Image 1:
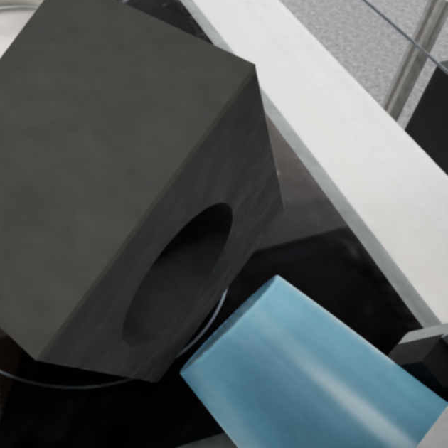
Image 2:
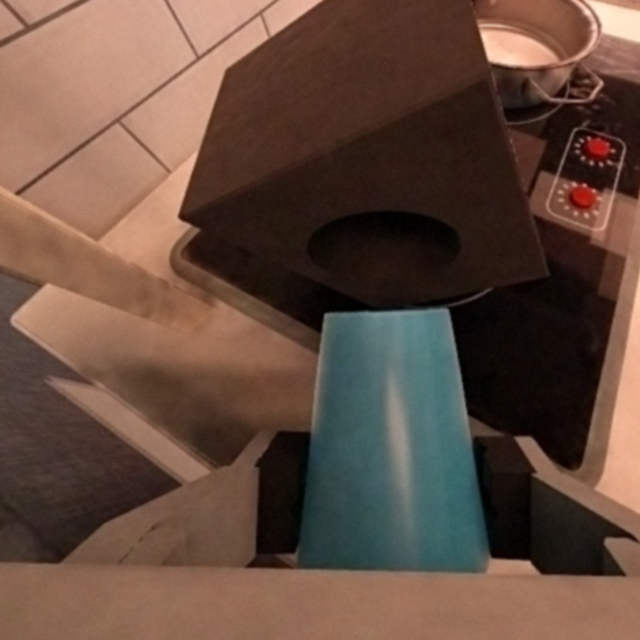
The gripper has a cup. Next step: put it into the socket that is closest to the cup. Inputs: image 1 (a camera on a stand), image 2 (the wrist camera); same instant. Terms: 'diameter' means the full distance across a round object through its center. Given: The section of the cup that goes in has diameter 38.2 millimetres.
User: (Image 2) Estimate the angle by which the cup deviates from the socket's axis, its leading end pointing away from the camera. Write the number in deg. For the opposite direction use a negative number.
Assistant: -17
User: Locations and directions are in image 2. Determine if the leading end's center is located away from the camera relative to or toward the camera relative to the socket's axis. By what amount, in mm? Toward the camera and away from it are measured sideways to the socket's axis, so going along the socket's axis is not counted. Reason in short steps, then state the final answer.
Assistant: Image 2: leading end at (387, 310), socket at (385, 253)
Image 1: leading end at (227, 323), socket at (180, 277)
Let g be the gap along the axis, d the offset away from image 2's camera, and s the offset to the right in image 2
s ≈ 0.1 mm
In image 2 it looks 14.9 mm out along the axis: 0.89 g + 0.45 d = 14.9
In image 1 it looks 2.3 mm across the axis (down is positive): 0.53 d - 0.85 s = 2.3
Solving: g = 14.5 mm, d = 4.5 mm
=> 4.5 mm away
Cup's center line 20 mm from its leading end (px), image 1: (295, 389)
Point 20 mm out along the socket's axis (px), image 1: (252, 328)
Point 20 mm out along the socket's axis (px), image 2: (387, 328)
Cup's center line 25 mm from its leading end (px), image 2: (390, 414)
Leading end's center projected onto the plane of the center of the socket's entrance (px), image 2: (385, 260)
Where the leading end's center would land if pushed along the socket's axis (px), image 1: (178, 287)
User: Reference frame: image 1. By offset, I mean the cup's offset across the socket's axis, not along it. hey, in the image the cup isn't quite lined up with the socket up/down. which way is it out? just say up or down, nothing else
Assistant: down
